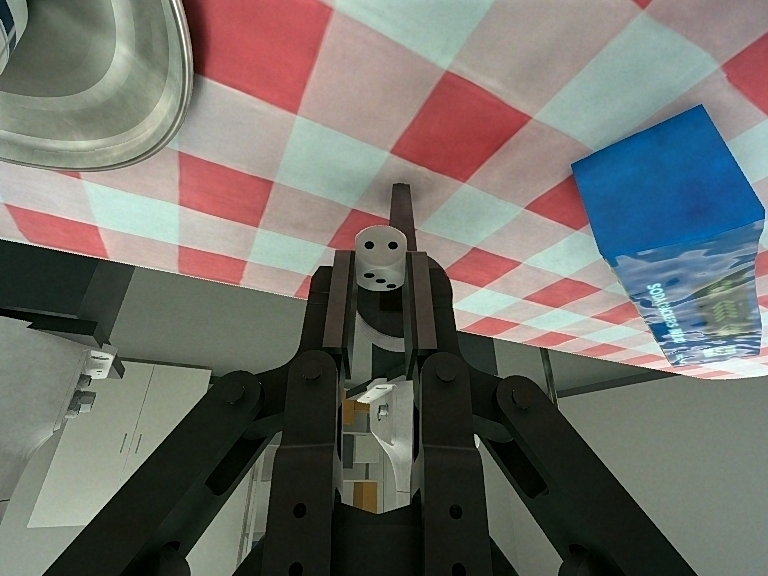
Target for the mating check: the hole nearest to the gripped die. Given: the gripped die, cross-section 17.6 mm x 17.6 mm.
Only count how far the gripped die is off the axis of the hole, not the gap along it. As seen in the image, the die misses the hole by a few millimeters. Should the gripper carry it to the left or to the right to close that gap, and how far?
To the right, 10 mm
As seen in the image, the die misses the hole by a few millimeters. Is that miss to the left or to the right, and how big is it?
To the left, 10 mm
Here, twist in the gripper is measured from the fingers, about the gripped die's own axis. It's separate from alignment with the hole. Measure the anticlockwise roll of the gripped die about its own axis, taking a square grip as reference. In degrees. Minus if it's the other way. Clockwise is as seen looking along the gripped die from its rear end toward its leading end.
1
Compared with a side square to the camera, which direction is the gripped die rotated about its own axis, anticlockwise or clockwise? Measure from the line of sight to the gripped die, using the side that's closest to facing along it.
Anticlockwise
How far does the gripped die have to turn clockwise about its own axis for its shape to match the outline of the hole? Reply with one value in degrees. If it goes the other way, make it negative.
1
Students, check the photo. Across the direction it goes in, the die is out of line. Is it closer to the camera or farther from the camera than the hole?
Farther
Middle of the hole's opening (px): [402, 290]
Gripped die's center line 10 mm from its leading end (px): [380, 257]
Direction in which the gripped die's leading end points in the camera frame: [-0.03, 0.45, 0.89]
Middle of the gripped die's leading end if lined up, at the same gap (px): [404, 278]
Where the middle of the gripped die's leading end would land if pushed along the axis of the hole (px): [379, 284]
